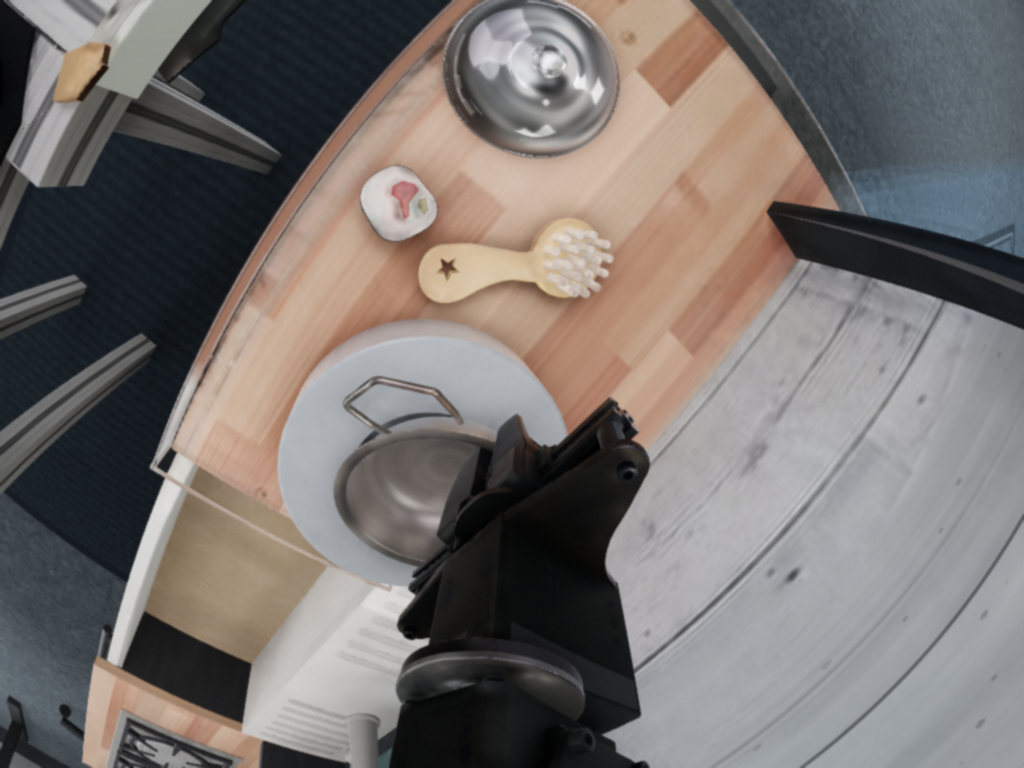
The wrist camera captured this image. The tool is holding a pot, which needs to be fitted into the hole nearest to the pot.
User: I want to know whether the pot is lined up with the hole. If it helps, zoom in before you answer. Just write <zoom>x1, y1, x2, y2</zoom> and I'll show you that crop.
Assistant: <zoom>260, 260, 630, 630</zoom>
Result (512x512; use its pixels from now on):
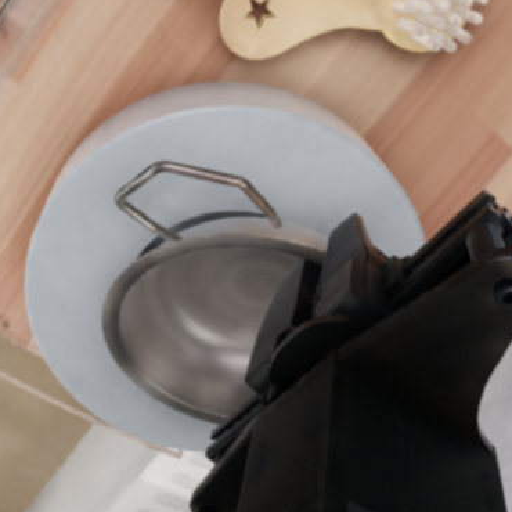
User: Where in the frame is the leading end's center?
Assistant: (260, 283)
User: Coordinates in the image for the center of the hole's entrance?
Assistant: (231, 309)
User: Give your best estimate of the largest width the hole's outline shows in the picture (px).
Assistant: 214 px
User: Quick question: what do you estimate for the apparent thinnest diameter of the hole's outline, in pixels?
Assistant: 179 px
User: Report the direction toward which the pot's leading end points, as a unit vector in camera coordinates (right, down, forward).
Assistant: [-0.02, -0.58, 0.81]
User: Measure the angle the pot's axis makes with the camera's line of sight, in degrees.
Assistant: 46°
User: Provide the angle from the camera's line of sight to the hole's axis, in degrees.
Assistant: 34°
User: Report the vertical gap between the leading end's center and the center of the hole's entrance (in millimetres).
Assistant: 6.9 mm
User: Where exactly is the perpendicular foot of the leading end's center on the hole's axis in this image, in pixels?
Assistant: (232, 319)
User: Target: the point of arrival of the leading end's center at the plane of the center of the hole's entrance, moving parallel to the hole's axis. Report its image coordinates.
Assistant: (257, 273)
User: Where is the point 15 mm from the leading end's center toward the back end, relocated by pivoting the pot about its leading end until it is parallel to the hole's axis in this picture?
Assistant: (266, 307)
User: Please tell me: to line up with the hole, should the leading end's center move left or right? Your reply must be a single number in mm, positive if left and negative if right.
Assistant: 11.7
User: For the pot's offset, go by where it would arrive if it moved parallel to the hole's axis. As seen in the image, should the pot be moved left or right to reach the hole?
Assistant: Left
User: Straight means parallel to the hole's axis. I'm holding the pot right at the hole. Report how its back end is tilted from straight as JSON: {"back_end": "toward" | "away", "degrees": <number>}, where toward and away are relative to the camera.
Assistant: {"back_end": "away", "degrees": 13}
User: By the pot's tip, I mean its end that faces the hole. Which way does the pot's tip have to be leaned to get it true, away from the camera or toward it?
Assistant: Away
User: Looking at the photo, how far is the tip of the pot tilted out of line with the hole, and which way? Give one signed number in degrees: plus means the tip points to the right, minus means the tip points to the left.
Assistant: 14°
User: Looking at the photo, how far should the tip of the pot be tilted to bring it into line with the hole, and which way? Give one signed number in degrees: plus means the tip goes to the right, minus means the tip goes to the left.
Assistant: -14°
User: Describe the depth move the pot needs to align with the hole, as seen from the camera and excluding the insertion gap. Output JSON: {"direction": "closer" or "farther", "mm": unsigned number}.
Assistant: {"direction": "farther", "mm": 12.8}
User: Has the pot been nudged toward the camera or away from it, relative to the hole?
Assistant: Toward it
